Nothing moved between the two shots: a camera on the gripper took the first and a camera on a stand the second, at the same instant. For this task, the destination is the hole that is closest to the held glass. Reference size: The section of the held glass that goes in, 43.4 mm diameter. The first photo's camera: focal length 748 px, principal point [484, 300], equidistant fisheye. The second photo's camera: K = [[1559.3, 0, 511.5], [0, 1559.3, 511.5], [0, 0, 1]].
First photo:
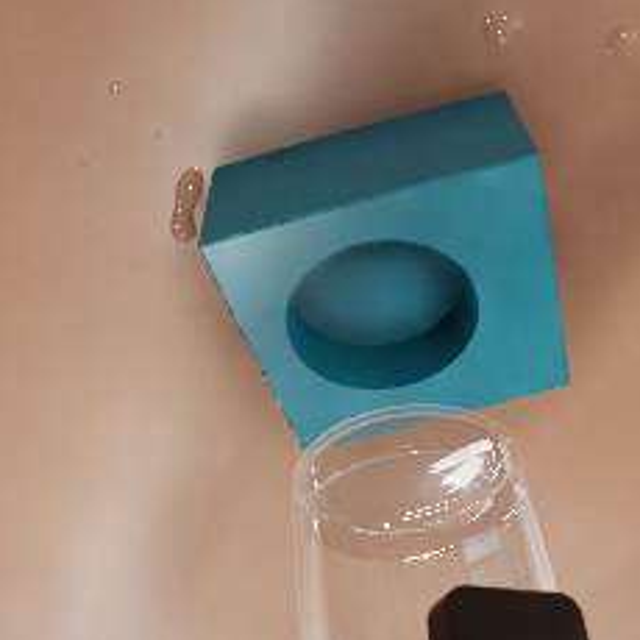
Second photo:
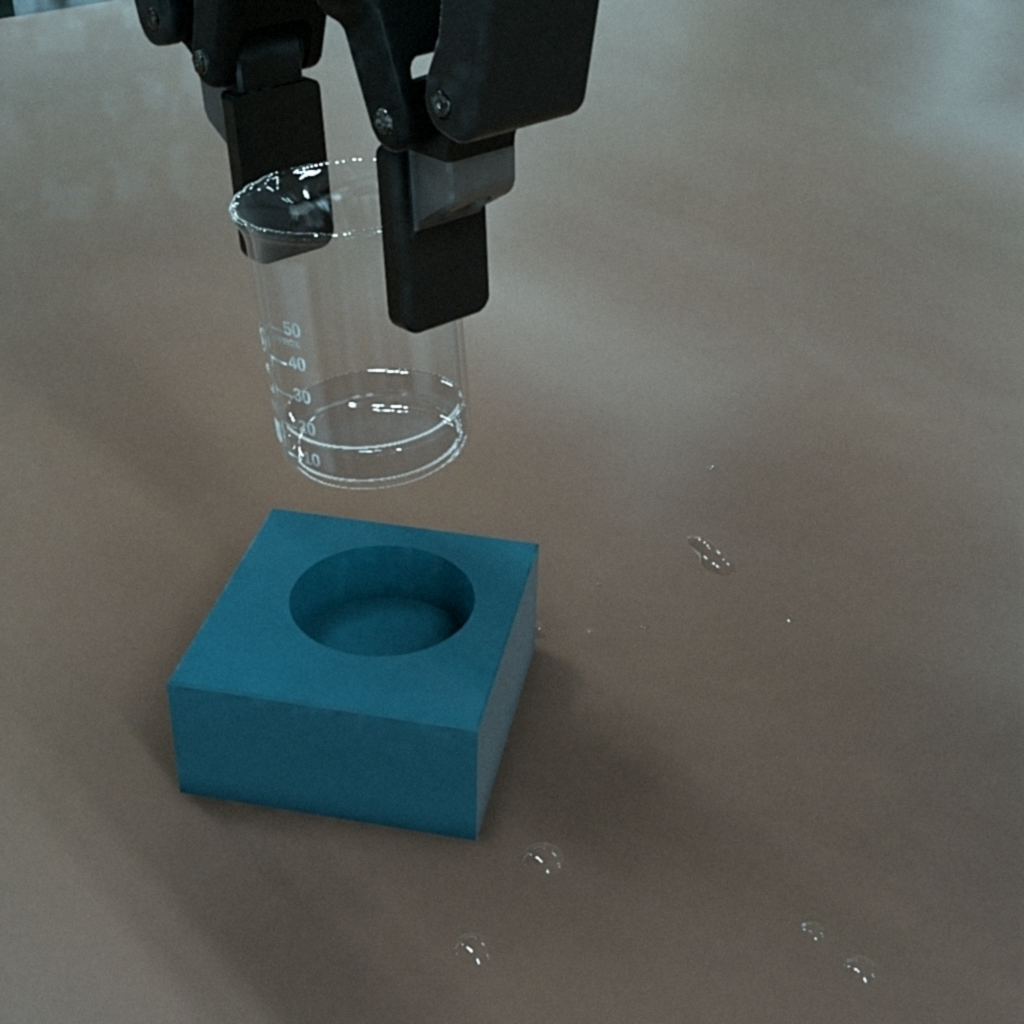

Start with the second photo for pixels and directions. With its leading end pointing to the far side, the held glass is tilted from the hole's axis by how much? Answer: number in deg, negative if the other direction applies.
-3

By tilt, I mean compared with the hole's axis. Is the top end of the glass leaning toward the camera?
No

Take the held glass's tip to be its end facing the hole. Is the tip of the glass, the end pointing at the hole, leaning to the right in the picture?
Yes

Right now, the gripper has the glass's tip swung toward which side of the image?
Right

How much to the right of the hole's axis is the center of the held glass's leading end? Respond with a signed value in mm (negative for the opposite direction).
0.0
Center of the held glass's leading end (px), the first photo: [405, 462]
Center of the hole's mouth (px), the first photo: [383, 321]
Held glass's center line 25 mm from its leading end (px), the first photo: [424, 583]
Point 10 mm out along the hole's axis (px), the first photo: [387, 350]
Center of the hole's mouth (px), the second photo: [382, 598]
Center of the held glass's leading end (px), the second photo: [378, 451]
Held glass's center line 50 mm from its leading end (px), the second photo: [351, 241]
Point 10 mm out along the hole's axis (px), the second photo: [381, 564]
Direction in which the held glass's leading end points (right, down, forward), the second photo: [0.07, 0.86, 0.50]
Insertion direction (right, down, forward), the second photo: [-0.02, 0.83, 0.55]
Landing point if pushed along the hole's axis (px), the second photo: [382, 598]
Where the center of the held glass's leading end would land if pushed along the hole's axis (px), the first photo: [383, 321]

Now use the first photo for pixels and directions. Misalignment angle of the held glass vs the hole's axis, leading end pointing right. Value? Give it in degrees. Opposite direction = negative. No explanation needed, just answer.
1
